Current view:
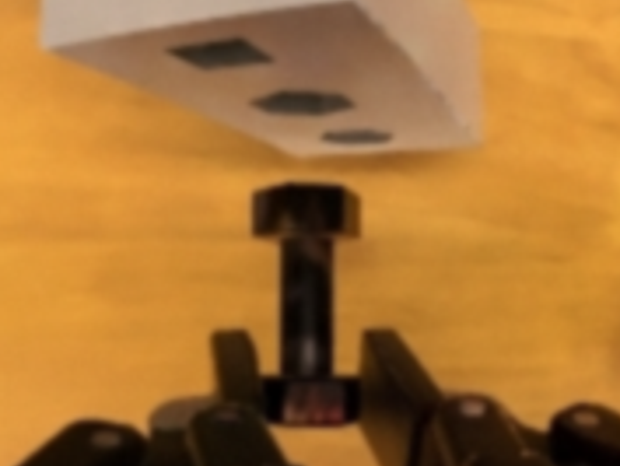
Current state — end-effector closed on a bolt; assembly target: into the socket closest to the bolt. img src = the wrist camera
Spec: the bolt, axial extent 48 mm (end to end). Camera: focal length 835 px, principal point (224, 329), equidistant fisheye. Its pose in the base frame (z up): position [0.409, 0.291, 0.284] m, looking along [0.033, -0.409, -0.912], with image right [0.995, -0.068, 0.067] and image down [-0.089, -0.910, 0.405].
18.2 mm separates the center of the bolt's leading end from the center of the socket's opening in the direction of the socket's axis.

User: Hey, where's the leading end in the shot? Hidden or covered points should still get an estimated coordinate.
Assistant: (307, 189)
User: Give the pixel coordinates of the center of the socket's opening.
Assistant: (302, 104)
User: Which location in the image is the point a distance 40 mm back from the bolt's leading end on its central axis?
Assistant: (306, 383)
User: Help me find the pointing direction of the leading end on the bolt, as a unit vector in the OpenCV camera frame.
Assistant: [0.01, -1.00, 0.02]
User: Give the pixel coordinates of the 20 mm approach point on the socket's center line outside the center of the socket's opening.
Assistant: (303, 198)
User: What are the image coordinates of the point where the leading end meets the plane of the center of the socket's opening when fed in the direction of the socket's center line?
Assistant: (306, 104)
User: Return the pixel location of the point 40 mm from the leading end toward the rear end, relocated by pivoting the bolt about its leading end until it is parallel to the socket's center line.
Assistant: (305, 382)
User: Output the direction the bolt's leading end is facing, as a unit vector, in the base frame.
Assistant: [0.10, 0.90, -0.42]
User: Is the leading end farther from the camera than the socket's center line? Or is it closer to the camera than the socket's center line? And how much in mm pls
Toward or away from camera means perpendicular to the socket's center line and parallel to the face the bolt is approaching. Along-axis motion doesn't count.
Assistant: Unclear from this view: somewhere between 5.0 mm closer and 8.0 mm farther. A closer look or another angle would help.
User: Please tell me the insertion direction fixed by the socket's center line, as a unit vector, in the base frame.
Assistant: [0.09, 0.92, -0.37]
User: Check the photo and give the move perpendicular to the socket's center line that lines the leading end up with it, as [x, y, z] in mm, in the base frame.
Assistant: [-0.7, 0.0, -0.3]
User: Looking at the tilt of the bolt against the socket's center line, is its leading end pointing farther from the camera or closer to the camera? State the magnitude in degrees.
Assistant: Farther, 3°
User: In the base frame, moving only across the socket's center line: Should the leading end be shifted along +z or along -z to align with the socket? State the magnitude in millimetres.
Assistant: Unclear from this view: probably between 3.0 mm -z and 9.0 mm +z. A closer look or another angle would help.
